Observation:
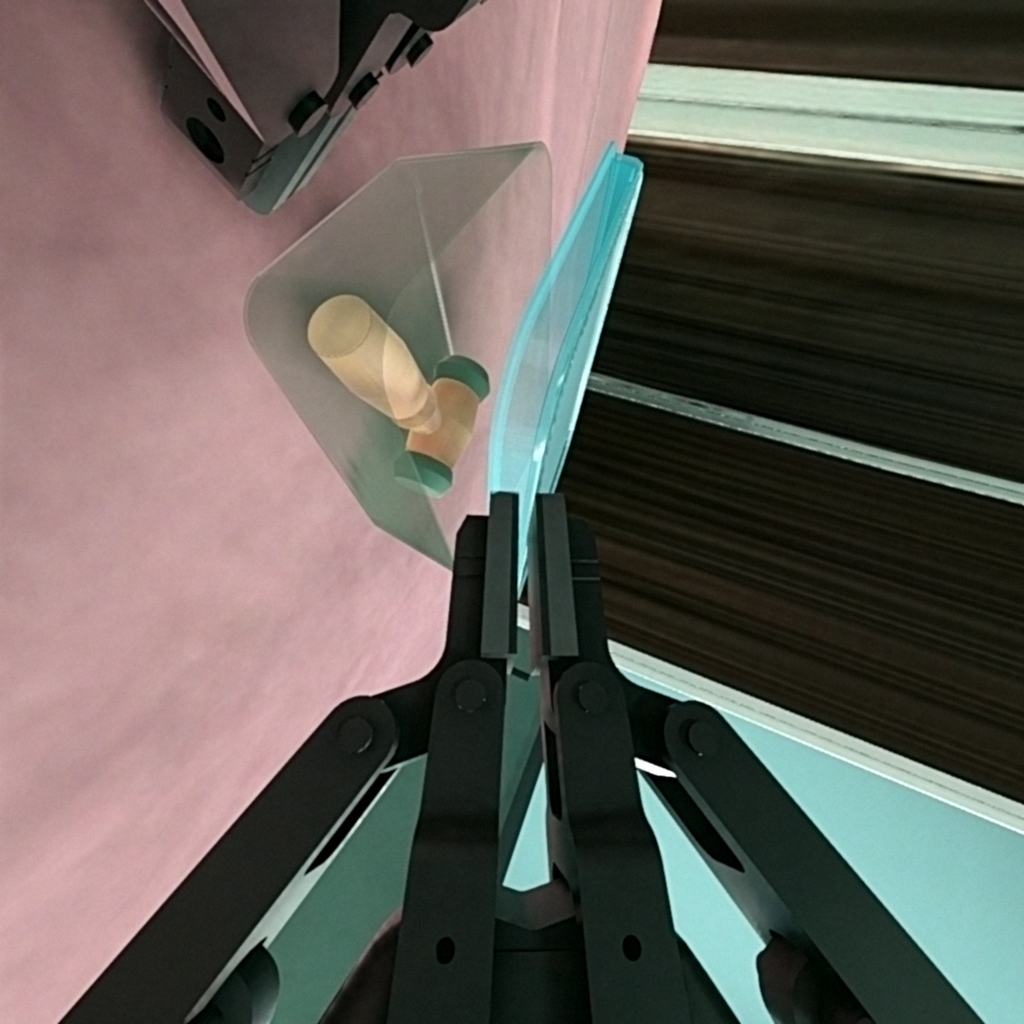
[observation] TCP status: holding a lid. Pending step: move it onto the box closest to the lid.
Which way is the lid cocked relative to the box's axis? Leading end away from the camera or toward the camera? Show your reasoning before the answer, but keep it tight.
Leading end at (539, 425)
10 mm back along its center line: (565, 432)
If it were straight, that would be at (564, 432)
The difference has a component of 0.7 px away from the camera
At about 0.51 px/mm, that's 0.7 / 0.51 = 1.4 mm
Its rear end leans asin(1.4 / 10) = 8° that way, so its leading end points toward the camera
=> toward
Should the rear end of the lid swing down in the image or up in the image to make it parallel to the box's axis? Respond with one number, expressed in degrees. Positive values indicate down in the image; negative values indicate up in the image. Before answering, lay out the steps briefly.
Leading end at (539, 425)
10 mm back along its center line: (565, 432)
If it were straight, that would be at (564, 432)
The difference has a component of 0.1 px down in the image
At about 2.81 px/mm, that's 0.1 / 2.81 = 0.0 mm
Its rear end leans asin(0.0 / 10) = 0° that way
=> 0
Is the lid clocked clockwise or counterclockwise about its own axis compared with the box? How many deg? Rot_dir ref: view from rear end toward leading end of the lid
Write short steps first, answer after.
Across its leading end, its midline runs from (486, 561) to (575, 331)
Matched to the box, that would run from (486, 563) to (576, 327)
So it's rolled about 2° clockwise
=> 2° clockwise
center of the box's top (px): (498, 403)
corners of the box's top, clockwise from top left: (552, 119), (546, 424), (463, 588), (353, 338)
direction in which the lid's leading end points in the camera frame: [-0.95, -0.29, 0.11]
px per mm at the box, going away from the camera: 0.9
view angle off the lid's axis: 84°
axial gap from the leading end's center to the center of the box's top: 17.6 mm
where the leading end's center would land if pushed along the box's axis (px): (495, 413)
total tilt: 8°
